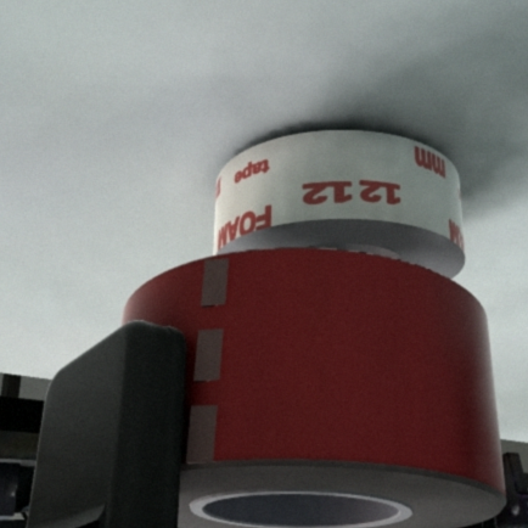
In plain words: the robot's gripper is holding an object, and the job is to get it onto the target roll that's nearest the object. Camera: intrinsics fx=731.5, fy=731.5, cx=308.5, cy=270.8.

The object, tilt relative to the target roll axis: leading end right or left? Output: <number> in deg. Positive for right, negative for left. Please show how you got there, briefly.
Leading end at (304, 332)
20 mm back along its center line: (301, 469)
If it were straight, that would be at (304, 472)
The difference has a component of 2.4 px left
At about 7.3 px/mm, that's 2.4 / 7.3 = 0.3 mm
Its rear end leans asin(0.3 / 20) = 1° that way, so its leading end points right
Final answer: +1
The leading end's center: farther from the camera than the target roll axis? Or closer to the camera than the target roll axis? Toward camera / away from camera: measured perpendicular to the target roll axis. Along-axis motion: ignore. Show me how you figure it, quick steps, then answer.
Leading end at (304, 332), target roll at (338, 268)
Gap along the axis ≈ 17.8 mm
Pushed straight on, it lands at (304, 221)
Its miss has a component of 46.5 px closer to the camera
Scale that way ≈ 2.12 px/mm
Offset = 46.5 / 2.12 = 21.9 mm
Final answer: closer
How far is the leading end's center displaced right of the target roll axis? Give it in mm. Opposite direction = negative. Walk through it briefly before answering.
Leading end at (304, 332), target roll at (338, 268)
Gap along the axis ≈ 17.8 mm
Pushed straight on, it lands at (304, 221)
Its miss has a component of 33.5 px left
Scale that way ≈ 5.89 px/mm
Offset = 33.5 / 5.89 = 5.7 mm
Final answer: -5.7
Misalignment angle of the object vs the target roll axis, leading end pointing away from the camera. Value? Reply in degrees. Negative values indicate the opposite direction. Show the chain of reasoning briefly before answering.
Leading end at (304, 332)
20 mm back along its center line: (301, 469)
If it were straight, that would be at (304, 472)
The difference has a component of 1.7 px closer to the camera
At about 0.57 px/mm, that's 1.7 / 0.57 = 3.0 mm
Its rear end leans asin(3.0 / 20) = 9° that way, so its leading end points farther from the camera
Final answer: +9
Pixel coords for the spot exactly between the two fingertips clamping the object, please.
(287, 383)
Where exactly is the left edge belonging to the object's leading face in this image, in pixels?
(125, 331)
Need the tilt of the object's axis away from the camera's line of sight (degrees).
67
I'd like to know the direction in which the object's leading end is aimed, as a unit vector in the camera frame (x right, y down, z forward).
[0.02, -0.89, 0.46]
